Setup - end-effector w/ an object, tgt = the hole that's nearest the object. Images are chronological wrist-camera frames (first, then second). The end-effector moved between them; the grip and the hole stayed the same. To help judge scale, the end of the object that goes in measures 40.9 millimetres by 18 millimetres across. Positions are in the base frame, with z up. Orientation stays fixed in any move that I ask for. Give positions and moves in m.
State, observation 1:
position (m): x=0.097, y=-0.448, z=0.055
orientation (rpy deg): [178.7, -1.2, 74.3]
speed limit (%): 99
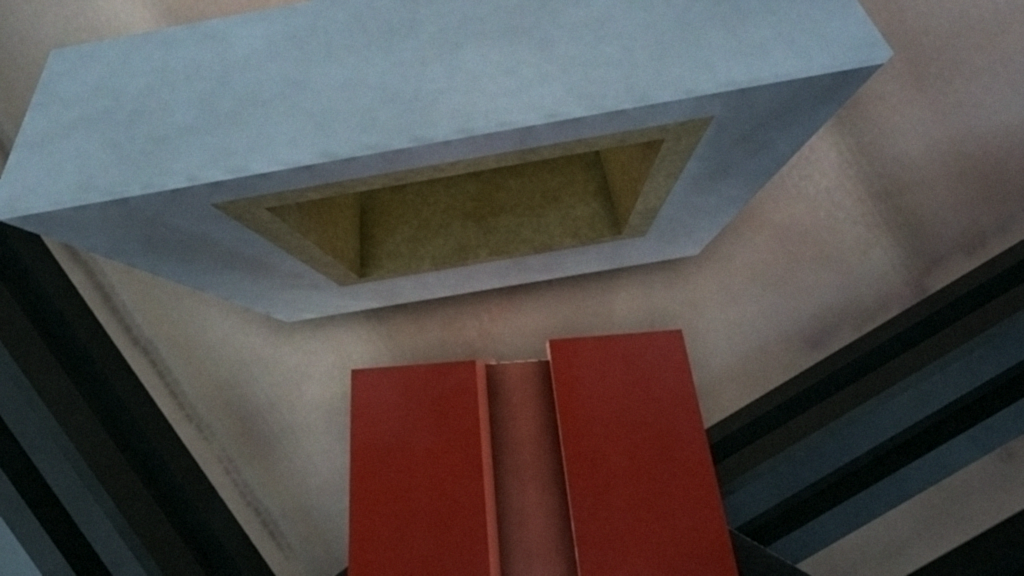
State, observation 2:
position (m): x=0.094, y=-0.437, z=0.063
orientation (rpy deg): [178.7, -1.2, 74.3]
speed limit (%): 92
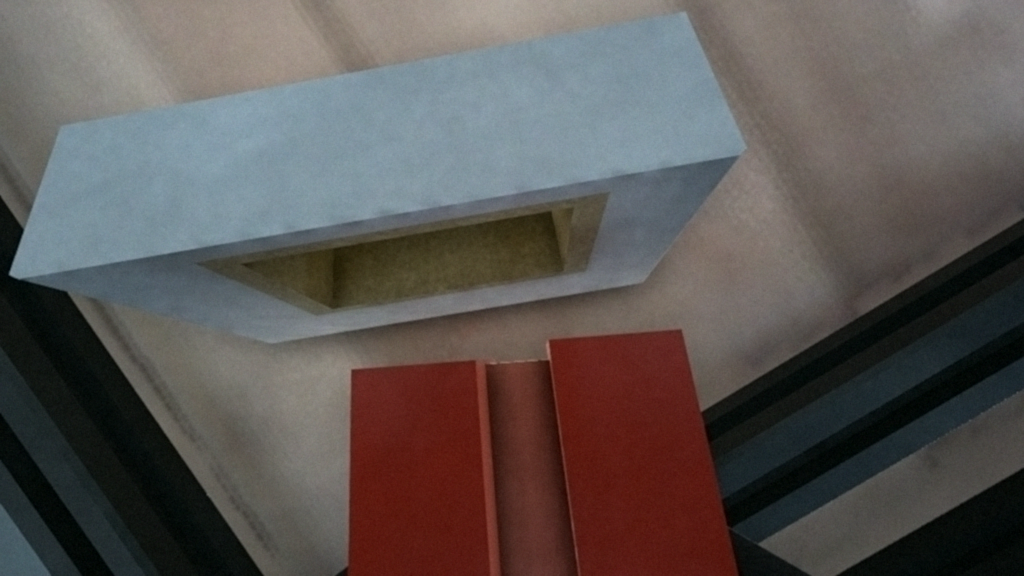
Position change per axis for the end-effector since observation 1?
x=-0.003, y=0.011, z=0.008
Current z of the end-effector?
0.063
